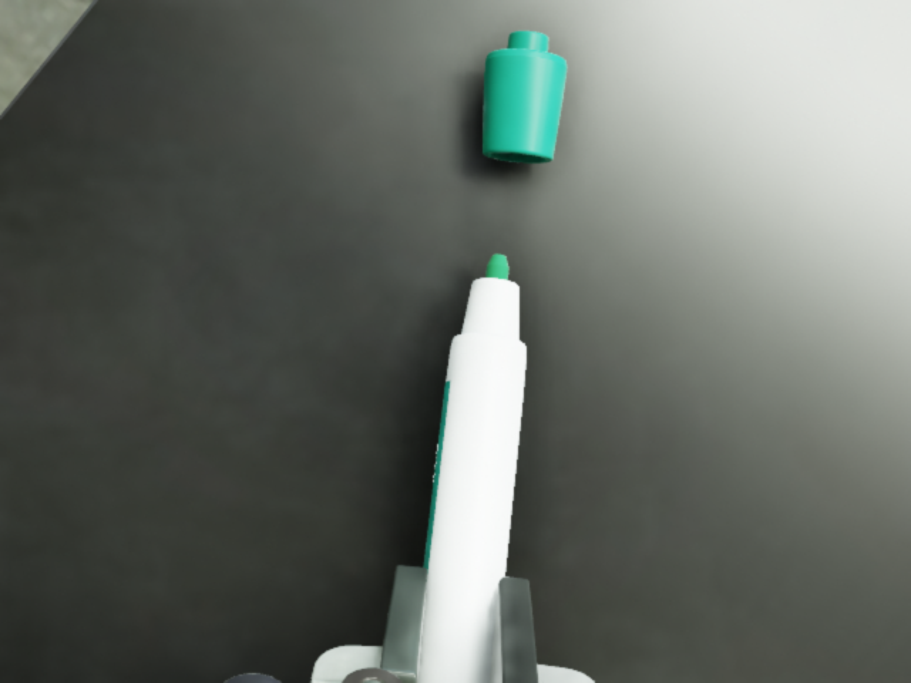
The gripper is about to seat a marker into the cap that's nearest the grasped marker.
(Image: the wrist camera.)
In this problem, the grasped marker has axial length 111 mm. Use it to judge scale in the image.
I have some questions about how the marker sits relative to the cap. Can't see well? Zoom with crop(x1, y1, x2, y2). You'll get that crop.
crop(330, 90, 740, 500)
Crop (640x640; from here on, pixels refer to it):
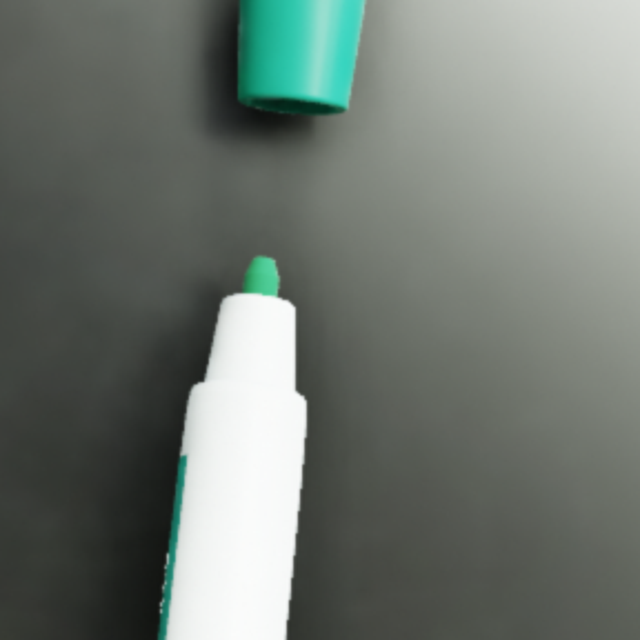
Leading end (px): (263,259)
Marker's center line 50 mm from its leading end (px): (226,593)
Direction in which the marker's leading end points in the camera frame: [0.12, -0.97, 0.21]
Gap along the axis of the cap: 23 mm
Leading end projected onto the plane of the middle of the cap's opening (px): (282,102)
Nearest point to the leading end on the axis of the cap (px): (274,261)
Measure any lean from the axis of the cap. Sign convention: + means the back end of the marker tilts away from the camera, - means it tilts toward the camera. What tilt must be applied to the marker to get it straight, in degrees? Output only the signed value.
+15
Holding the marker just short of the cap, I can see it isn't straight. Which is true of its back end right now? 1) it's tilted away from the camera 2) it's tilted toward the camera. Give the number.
2
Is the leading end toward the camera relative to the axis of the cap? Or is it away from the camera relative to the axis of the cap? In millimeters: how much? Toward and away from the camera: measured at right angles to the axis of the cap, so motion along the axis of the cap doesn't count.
Hard to tell from this view: somewhere between 9 mm toward and 2 mm away. I'd look again from closer, or from another side.
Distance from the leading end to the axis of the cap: 3 mm
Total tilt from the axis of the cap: 15°
